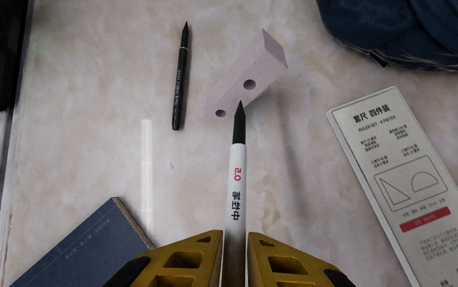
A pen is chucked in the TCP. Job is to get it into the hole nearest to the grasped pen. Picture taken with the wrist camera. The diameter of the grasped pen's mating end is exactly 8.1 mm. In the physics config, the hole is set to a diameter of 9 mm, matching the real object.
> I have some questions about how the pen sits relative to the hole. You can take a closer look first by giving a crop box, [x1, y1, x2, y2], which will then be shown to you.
[190, 60, 290, 160]
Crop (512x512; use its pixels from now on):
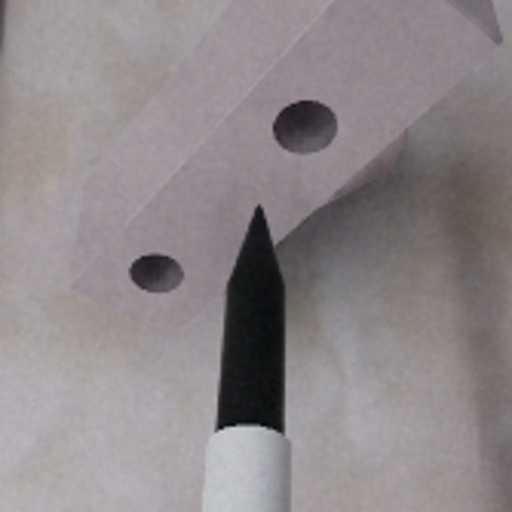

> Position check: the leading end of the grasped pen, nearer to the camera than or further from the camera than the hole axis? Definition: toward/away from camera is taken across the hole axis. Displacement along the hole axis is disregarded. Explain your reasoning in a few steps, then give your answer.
Leading end at [259, 204], hole at [305, 128]
Gap along the axis ≈ 7.8 mm
Pushed straight in, it lands at [259, 169]
Its miss has a component of 39.0 px further from the camera
Scale that way ≈ 5.75 px/mm
Offset = 39.0 / 5.75 = 6.8 mm
=> further

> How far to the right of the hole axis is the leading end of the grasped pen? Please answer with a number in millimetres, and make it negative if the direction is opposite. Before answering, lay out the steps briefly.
Leading end at [259, 204], hole at [305, 128]
Gap along the axis ≈ 7.8 mm
Pushed straight in, it lands at [259, 169]
Its miss has a component of 46.4 px to the left
Scale that way ≈ 7.06 px/mm
Offset = 46.4 / 7.06 = 6.6 mm
=> -6.6

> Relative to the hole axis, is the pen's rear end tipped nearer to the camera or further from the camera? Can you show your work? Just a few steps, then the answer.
Leading end at [259, 204]
30 mm back along its center line: [252, 379]
If it were straight, that would be at [258, 368]
The difference has a component of 10.8 px further from the camera
At about 5.12 px/mm, that's 10.8 / 5.12 = 2.1 mm
Its rear end leans asin(2.1 / 30) = 4° that way, so its leading end points nearer to the camera
=> further
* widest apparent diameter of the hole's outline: 66 px
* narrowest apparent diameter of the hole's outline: 54 px
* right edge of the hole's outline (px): [338, 126]
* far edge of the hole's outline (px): [305, 154]
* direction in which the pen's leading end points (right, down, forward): [0.06, -0.85, 0.53]
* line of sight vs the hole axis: 37°
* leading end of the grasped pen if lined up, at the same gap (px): [306, 164]
